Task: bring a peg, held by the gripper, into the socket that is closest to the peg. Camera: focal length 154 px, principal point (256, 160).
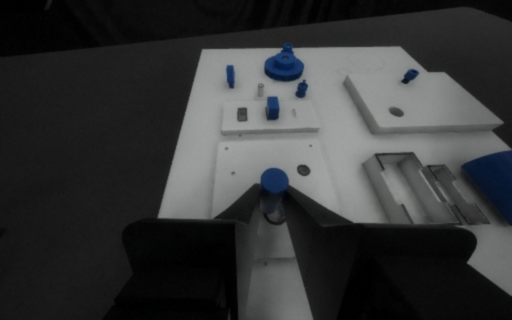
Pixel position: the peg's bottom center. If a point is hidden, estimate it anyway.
(268, 204)
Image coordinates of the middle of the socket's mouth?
(275, 211)
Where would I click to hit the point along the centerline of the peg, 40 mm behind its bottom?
(272, 186)
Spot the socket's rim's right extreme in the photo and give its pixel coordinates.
(286, 211)
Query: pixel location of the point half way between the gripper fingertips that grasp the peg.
(268, 190)
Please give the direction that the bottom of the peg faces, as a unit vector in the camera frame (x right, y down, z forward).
[0.00, 0.53, 0.85]
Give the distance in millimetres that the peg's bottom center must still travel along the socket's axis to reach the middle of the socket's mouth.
Unclear when looking along the axis: about 0 to 9 mm. A side view would settle it.
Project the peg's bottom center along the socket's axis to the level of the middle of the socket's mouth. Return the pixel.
(268, 205)
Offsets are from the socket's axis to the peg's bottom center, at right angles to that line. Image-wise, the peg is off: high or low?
High
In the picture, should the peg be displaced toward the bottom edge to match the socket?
Yes
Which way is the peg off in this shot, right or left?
It's off to the left.
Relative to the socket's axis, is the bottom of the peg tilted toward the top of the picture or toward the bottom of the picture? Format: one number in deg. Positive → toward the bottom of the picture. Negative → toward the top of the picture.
1
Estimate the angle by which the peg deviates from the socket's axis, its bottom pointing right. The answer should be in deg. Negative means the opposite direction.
0
